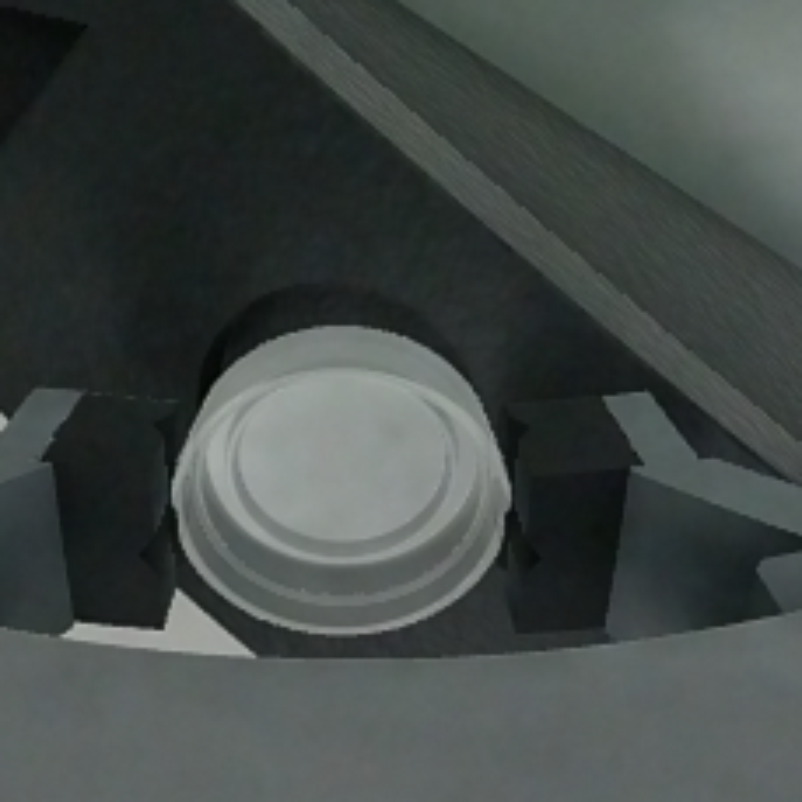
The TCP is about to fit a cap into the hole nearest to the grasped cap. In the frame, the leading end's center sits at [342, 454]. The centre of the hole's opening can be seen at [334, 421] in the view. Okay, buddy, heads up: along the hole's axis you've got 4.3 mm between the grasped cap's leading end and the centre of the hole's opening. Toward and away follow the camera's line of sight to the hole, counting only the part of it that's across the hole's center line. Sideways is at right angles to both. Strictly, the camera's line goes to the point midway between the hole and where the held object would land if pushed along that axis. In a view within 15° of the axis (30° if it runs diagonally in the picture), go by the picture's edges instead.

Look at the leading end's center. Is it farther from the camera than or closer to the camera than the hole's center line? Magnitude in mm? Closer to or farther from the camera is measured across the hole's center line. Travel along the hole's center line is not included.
farther, 1 mm

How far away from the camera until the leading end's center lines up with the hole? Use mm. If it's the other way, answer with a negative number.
-1

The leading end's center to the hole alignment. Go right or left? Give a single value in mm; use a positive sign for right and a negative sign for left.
-3

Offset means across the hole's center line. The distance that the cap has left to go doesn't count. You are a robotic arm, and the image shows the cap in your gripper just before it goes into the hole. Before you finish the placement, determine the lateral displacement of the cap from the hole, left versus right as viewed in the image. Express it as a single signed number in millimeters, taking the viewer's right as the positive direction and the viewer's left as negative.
+3 mm

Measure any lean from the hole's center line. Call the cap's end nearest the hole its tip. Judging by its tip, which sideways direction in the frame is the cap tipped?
Left

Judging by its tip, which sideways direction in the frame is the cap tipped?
Left
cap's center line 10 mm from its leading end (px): [341, 504]
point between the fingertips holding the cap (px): [341, 460]
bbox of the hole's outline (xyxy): [198, 282, 482, 543]
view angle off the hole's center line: 28°
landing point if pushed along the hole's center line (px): [352, 438]
